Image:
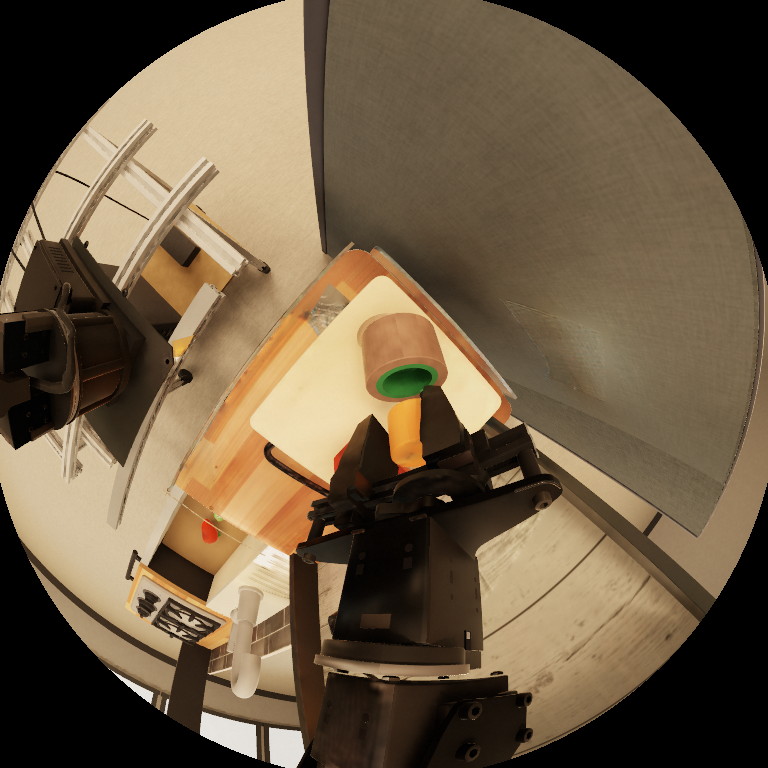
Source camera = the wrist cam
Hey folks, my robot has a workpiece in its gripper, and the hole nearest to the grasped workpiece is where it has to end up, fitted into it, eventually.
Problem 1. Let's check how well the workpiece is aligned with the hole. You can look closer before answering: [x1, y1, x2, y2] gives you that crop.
[350, 350, 510, 510]
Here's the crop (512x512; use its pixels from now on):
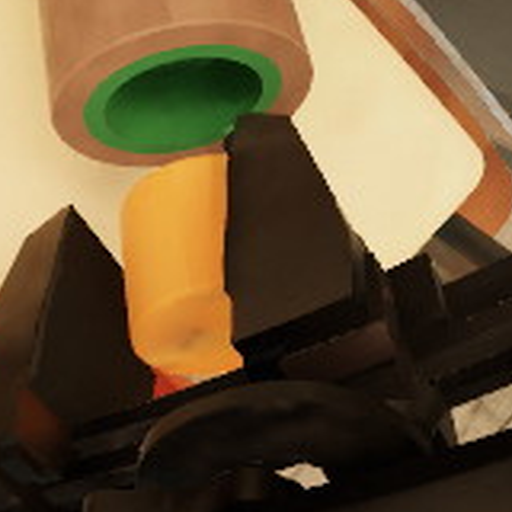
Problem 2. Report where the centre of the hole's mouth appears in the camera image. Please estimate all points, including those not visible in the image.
[184, 104]
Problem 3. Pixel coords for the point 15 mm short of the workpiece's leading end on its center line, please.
[213, 281]
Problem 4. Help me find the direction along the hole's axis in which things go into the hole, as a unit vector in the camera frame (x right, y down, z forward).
[-0.13, -0.84, 0.52]
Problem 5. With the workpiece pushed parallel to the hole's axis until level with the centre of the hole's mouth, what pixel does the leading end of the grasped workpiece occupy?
[181, 112]
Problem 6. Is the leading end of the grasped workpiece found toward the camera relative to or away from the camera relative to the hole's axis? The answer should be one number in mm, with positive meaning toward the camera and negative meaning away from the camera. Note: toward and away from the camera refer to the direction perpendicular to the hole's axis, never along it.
-3
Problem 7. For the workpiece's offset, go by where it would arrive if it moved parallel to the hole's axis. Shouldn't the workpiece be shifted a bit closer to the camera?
Yes
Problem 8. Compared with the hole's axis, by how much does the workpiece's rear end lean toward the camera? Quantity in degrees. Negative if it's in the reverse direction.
14
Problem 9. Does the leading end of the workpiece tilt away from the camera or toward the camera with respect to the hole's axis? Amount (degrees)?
Away, 14°
